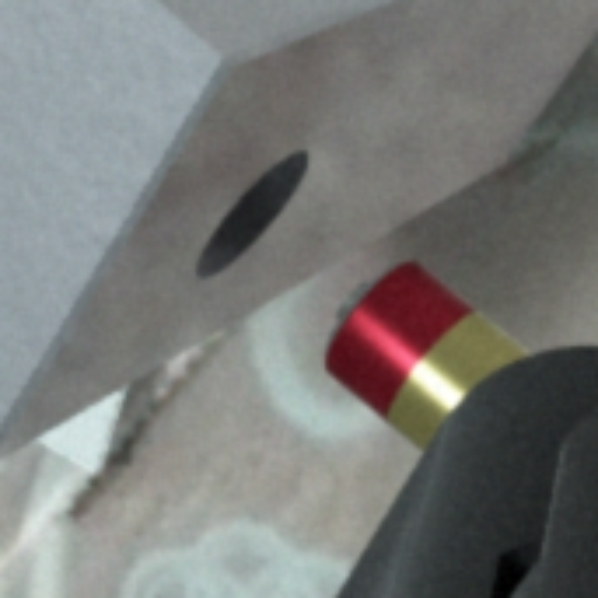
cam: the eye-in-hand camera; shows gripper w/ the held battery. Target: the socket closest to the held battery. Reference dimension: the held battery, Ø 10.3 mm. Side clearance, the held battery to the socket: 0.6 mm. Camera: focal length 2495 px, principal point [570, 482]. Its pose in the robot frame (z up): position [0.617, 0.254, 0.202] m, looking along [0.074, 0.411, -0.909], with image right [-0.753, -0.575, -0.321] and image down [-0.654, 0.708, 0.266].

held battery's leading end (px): [352, 300]
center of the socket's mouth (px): [253, 215]
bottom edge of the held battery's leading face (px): [310, 351]
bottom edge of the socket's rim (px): [198, 278]
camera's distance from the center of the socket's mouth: 17.6 cm
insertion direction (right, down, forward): [-0.75, -0.65, 0.07]
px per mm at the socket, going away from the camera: 3.4
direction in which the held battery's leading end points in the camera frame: [-0.76, -0.63, 0.14]
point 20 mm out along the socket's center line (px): [468, 402]
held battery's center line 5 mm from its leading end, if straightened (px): [404, 345]
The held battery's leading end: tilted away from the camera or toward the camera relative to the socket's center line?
away
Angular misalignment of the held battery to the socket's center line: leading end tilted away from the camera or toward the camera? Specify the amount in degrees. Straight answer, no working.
away, 4°
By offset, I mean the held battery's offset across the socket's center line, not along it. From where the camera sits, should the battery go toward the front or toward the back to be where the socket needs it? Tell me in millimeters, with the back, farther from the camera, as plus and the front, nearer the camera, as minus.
-5.2 mm
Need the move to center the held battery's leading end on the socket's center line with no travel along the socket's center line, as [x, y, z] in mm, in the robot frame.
[0.0, -2.1, 4.8]
